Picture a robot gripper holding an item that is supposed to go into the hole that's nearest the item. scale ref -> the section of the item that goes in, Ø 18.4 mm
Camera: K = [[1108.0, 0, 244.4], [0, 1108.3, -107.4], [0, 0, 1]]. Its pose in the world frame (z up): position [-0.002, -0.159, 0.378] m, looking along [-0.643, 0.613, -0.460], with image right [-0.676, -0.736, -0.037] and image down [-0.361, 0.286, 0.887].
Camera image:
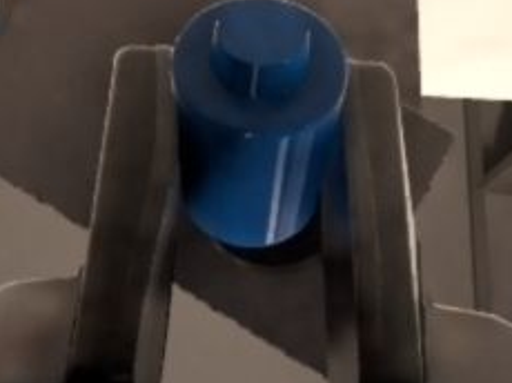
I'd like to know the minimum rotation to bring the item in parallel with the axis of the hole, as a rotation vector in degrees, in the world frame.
[-23, -24, 0]
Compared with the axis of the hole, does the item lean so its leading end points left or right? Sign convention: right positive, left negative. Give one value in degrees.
-1.4
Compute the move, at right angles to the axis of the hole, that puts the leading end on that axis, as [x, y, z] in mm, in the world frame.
[-2.8, -3.1, -0.8]
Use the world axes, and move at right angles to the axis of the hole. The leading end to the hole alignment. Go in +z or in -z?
-z
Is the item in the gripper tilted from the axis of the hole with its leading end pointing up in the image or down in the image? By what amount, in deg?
33.4° down
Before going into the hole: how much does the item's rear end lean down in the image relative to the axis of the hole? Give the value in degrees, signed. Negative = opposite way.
-33.4
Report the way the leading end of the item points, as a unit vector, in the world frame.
[-0.67, 0.65, 0.36]
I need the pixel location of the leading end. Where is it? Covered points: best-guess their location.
[249, 187]
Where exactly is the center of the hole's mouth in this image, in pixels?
[278, 182]
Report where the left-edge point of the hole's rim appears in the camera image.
[190, 182]
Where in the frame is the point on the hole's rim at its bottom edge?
[279, 275]
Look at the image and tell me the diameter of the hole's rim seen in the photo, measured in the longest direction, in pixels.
182
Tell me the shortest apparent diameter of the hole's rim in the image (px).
174
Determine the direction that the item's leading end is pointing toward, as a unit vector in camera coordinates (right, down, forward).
[-0.04, 0.75, 0.66]
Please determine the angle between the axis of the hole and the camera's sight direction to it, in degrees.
2.8
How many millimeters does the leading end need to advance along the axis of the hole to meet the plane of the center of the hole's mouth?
Unclear when looking along the axis: roughly 3 to 19 mm. A look from the side would settle it.
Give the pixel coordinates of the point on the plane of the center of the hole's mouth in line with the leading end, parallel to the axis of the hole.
[247, 187]
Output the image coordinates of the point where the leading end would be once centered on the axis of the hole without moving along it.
[284, 182]
